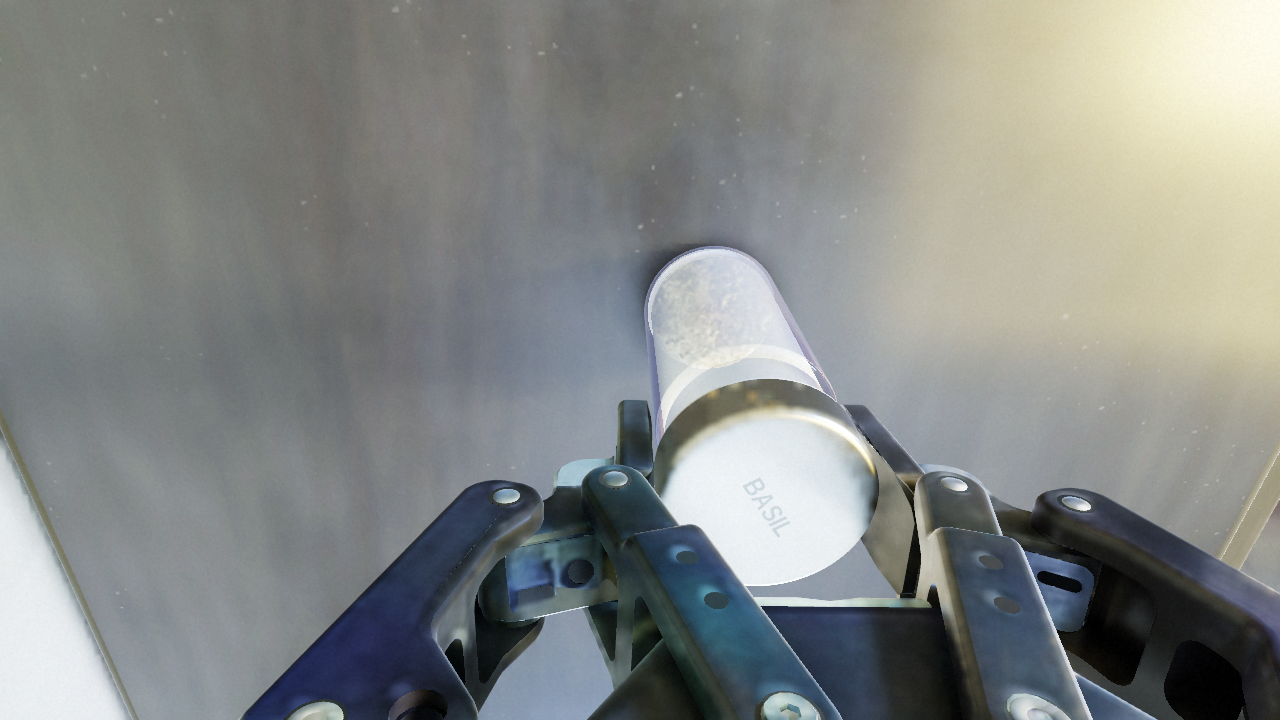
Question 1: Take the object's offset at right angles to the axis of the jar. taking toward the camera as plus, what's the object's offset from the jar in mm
+1.1 mm
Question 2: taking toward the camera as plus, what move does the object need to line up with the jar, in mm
-1.1 mm
